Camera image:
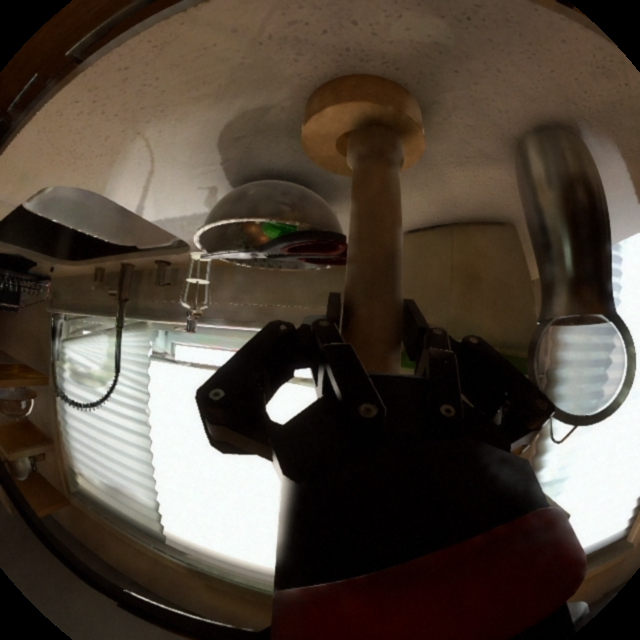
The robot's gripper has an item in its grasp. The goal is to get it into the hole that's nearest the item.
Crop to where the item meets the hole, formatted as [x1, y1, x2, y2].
[210, 60, 530, 380]
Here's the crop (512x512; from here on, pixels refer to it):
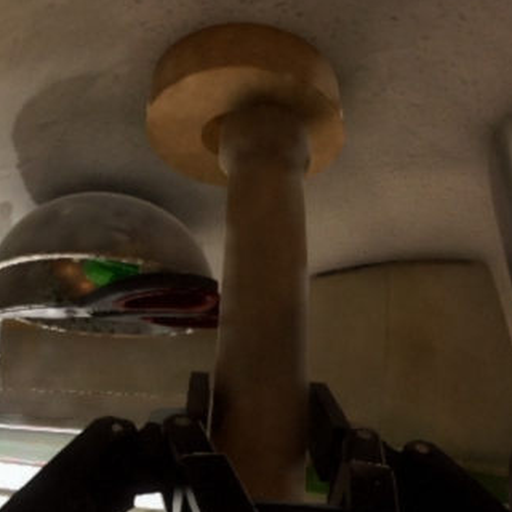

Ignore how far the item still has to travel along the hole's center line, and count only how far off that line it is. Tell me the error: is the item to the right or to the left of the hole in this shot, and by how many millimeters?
To the right, 9 millimeters

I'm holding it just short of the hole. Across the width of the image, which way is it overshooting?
To the right.

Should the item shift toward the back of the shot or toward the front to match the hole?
Toward the back

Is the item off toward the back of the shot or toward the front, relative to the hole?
Toward the front
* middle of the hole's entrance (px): [244, 138]
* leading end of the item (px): [264, 132]
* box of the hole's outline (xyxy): [200, 110, 288, 162]
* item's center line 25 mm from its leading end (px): [265, 173]
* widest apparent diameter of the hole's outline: 88 px
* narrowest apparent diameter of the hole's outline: 52 px
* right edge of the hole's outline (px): [288, 139]
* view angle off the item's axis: 49.0 degrees
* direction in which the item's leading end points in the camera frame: [0.07, -1.00, 0.07]
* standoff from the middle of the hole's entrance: 6 mm
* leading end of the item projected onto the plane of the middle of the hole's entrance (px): [263, 123]
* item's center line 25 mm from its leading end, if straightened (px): [265, 173]
